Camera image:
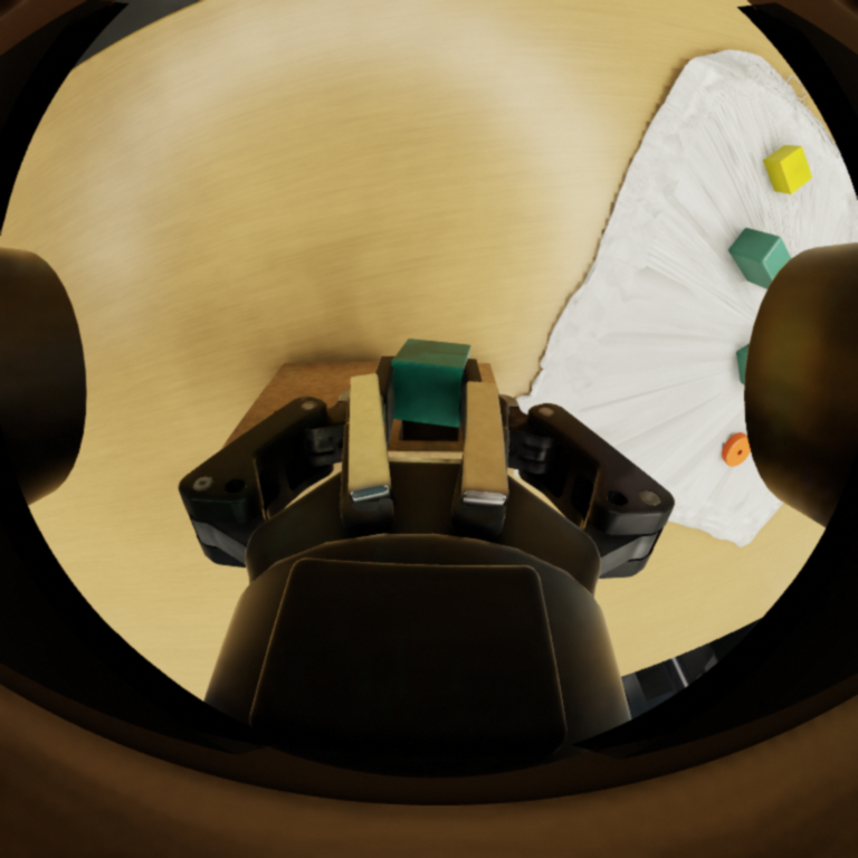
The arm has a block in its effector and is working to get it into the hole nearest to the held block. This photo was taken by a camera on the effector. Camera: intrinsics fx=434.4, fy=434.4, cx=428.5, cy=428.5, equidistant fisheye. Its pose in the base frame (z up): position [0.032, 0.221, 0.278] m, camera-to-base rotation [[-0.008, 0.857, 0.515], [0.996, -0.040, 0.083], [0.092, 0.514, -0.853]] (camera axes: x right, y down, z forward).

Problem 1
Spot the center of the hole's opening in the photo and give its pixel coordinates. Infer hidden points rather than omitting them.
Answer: (430, 425)

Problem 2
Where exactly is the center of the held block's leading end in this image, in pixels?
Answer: (431, 408)

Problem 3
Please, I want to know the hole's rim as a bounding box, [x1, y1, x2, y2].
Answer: [398, 411, 462, 441]

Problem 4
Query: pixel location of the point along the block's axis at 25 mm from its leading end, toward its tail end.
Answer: (432, 357)

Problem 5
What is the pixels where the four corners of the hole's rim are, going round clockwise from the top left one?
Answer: (401, 411), (459, 412), (462, 441), (398, 440)

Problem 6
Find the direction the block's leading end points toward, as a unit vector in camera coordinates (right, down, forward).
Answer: [-0.02, 0.84, 0.53]

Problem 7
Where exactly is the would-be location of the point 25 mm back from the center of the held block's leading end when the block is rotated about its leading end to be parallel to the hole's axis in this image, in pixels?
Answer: (431, 356)

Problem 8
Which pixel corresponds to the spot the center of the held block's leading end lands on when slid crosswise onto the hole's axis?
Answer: (430, 395)

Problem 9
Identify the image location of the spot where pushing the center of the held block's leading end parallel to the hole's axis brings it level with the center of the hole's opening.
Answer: (430, 439)

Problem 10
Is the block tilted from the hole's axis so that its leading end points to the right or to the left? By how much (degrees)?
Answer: left, 1 deg

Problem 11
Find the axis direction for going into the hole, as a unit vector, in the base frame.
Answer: [1.00, 0.00, 0.00]

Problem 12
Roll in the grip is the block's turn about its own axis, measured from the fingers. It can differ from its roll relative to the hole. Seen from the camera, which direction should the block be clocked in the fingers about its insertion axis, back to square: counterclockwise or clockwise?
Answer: counterclockwise

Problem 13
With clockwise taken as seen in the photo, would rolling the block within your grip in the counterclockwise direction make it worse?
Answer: No

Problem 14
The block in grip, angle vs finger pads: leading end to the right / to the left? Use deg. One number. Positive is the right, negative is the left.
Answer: 0

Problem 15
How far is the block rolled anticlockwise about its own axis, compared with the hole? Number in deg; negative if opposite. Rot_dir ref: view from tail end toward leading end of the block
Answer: -12

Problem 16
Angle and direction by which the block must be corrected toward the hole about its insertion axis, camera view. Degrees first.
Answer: 12° counterclockwise

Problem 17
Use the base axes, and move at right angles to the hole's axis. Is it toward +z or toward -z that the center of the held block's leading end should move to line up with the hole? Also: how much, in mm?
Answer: -z, 12.6 mm

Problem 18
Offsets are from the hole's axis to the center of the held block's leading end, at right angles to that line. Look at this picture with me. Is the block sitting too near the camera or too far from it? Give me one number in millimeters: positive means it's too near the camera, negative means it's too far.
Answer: +12.6 mm

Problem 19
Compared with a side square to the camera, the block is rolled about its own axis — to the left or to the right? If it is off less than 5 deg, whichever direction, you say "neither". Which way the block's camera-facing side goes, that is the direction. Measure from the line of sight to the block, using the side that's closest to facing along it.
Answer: left

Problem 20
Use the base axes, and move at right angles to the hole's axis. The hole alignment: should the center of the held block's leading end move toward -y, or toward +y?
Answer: +y

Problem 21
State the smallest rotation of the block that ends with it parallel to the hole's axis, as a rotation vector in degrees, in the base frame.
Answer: [0, -1, 1]

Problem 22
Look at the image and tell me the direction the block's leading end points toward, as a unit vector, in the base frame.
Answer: [1.00, -0.01, -0.02]
